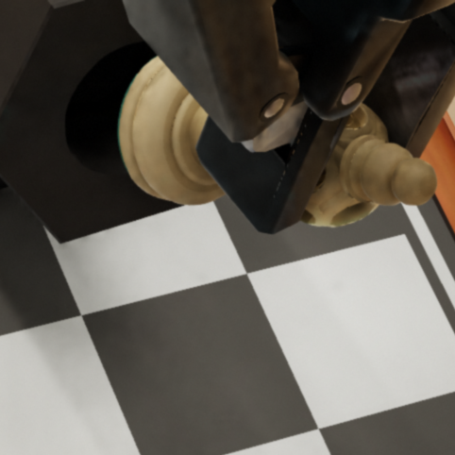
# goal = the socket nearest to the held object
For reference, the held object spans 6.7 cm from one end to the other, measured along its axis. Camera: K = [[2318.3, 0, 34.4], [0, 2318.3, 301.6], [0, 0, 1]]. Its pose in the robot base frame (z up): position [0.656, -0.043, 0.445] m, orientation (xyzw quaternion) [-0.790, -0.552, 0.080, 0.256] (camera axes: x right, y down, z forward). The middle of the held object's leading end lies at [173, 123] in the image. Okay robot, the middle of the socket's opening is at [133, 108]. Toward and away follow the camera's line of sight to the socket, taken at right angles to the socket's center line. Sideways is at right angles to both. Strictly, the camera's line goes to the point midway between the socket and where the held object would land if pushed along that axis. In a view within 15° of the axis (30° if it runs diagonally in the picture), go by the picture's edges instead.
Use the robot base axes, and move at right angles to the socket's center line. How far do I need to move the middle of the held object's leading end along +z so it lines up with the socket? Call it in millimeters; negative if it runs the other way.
-1
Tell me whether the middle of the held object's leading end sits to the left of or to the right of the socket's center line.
Right
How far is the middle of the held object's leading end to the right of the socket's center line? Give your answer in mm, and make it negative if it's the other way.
+4
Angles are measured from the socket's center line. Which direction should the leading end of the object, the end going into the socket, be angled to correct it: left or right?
right
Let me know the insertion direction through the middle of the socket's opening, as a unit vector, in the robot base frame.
[-0.92, 0.00, -0.38]
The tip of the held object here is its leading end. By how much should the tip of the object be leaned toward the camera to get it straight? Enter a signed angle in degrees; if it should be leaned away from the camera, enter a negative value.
9°
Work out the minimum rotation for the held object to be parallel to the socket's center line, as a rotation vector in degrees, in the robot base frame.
[5, 20, -12]
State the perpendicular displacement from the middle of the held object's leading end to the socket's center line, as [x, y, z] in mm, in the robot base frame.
[0.5, -3.6, -1.3]
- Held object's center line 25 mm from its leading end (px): [262, 145]
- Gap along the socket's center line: 9 mm
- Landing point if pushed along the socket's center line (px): [151, 97]
